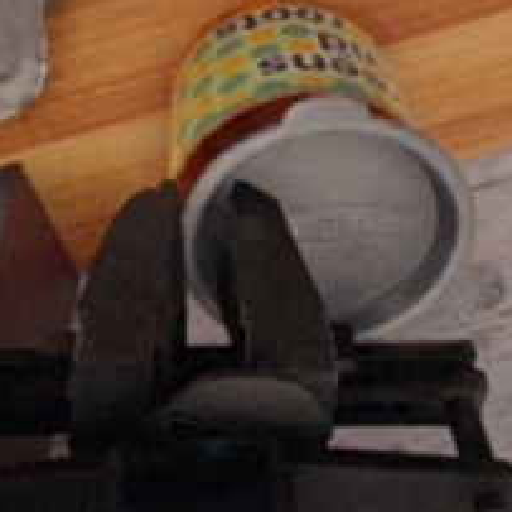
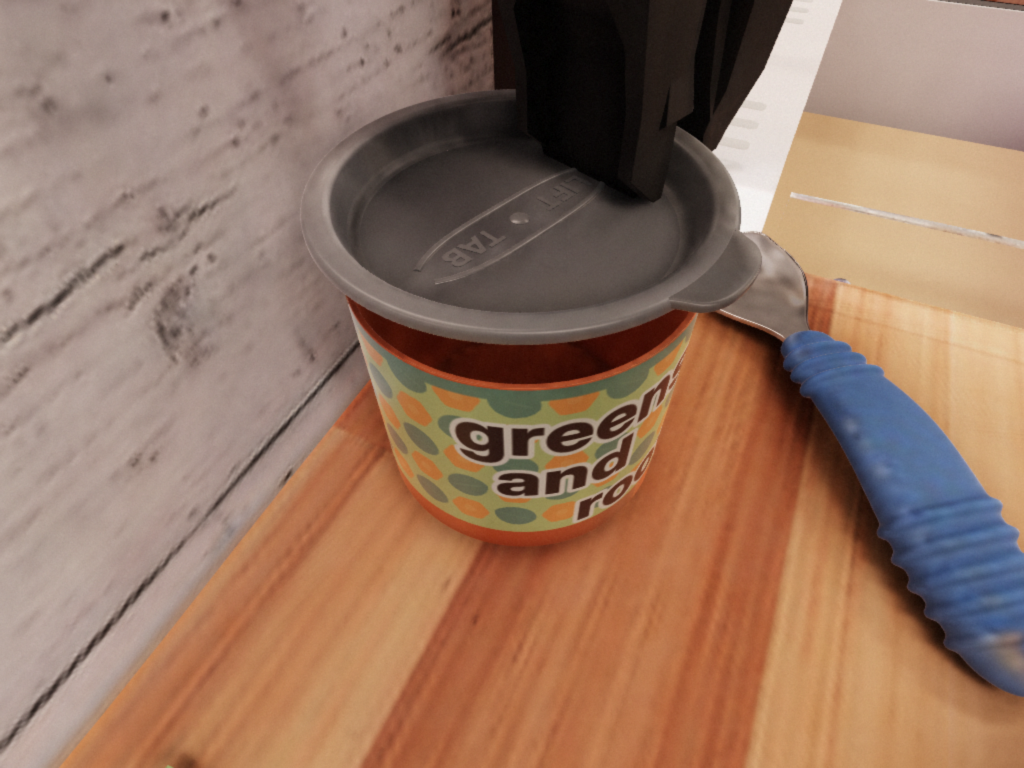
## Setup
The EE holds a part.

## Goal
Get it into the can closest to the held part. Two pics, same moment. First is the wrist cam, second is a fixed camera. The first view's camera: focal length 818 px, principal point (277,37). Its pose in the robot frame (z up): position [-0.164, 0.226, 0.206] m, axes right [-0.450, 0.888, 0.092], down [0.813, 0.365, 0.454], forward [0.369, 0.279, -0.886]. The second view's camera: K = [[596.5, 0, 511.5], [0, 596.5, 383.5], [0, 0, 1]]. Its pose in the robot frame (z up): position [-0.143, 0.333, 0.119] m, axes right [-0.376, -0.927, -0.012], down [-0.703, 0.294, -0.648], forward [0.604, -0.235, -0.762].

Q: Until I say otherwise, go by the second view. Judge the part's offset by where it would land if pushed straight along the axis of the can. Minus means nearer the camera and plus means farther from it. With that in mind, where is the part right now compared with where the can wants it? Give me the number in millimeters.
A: -3.7 mm
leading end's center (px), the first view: (323,224)
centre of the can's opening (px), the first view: (304,206)
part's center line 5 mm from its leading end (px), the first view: (326,239)
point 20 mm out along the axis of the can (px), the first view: (315,265)
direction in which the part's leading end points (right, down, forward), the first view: [-0.08, -0.45, 0.89]
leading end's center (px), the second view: (519,220)
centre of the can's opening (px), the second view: (523,252)
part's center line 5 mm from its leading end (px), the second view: (519,193)
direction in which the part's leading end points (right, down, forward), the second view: [0.00, 0.65, 0.76]
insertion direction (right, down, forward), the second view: [0.01, 0.65, 0.76]
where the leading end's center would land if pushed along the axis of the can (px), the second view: (519,265)
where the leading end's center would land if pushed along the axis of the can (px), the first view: (318,199)

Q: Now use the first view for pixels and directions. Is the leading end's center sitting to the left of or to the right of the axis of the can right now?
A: right
